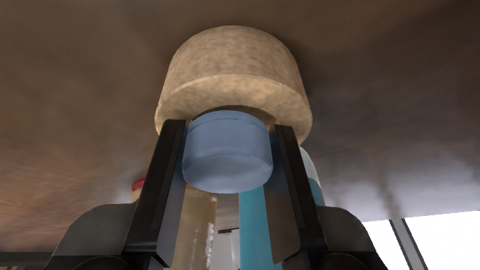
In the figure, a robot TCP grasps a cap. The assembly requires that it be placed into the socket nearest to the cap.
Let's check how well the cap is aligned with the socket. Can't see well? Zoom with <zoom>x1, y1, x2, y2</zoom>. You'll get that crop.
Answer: <zoom>130, 30, 350, 250</zoom>
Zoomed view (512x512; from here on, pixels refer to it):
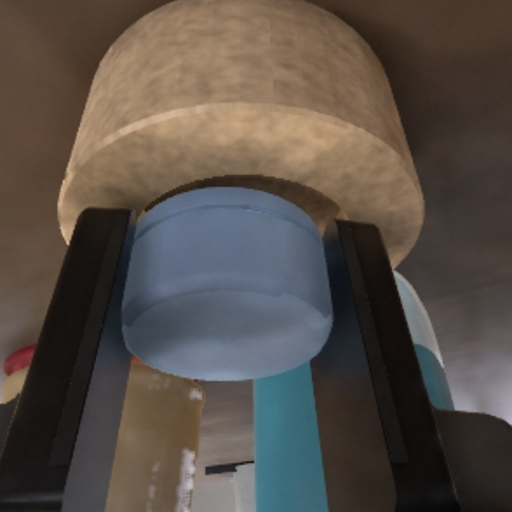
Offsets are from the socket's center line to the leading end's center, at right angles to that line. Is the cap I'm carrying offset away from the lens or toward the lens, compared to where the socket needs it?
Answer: It's offset toward the lens.
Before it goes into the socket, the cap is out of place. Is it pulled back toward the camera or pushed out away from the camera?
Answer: Pulled back
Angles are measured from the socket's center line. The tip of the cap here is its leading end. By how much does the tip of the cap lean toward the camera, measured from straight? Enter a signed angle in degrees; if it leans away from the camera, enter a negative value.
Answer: -5.6°
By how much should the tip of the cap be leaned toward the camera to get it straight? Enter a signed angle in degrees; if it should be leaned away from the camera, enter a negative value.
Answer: 5.6°
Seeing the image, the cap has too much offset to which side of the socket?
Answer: The left
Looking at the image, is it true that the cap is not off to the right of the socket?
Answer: Yes
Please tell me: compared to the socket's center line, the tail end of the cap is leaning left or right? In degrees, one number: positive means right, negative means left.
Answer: +0.6
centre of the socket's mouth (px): [243, 248]
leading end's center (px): [227, 254]
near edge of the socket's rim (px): [245, 174]
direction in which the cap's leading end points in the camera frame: [-0.04, -0.78, 0.63]
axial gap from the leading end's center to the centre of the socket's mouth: 0.0022 m
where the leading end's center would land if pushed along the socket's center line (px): [227, 242]
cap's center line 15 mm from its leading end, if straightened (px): [226, 342]
